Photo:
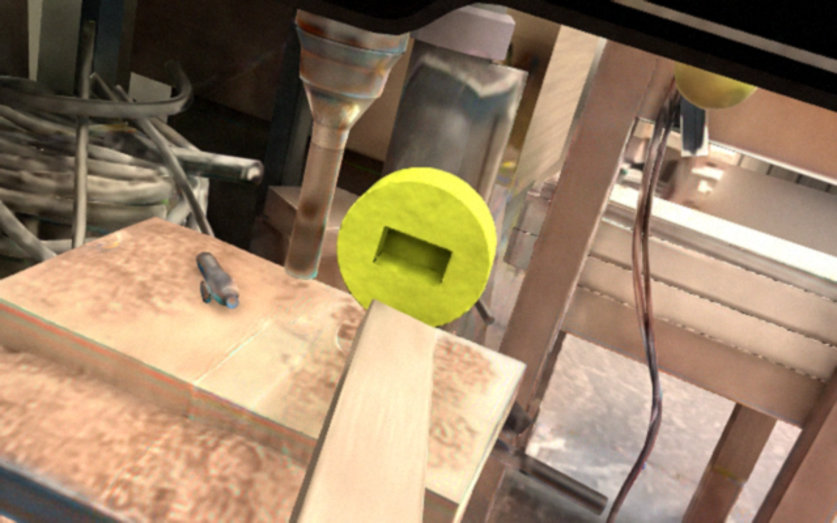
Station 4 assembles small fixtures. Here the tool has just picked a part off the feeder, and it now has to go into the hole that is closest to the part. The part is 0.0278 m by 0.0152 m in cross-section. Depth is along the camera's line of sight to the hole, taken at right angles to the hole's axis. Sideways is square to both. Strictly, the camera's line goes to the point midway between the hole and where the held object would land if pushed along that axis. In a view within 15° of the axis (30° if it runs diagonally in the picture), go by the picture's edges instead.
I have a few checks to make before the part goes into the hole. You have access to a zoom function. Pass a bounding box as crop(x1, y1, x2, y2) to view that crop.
crop(210, 130, 510, 430)
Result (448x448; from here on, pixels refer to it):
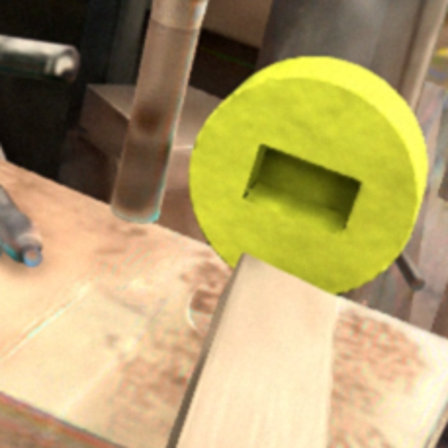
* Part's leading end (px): [278, 298]
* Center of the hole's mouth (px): [301, 190]
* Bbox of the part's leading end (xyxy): [218, 251, 339, 345]
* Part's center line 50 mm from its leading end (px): [260, 380]
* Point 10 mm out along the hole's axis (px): [294, 201]
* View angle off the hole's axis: 22°
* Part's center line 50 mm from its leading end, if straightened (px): [230, 390]
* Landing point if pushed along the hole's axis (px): [304, 250]

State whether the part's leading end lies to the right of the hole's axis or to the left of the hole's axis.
Right

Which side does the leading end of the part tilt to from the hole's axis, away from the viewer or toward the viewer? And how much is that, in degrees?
Away, 7°

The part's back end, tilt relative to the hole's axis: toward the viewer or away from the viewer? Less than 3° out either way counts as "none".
Toward

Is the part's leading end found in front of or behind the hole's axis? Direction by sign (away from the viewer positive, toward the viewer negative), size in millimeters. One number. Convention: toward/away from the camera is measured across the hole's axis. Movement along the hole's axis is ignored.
+16

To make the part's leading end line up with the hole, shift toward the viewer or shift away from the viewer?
Toward

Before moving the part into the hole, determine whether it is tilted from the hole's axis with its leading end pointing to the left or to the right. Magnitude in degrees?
Left, 5°

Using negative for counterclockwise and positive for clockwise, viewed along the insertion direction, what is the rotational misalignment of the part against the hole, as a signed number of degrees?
+7°

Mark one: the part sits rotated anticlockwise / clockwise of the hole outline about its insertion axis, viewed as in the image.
clockwise
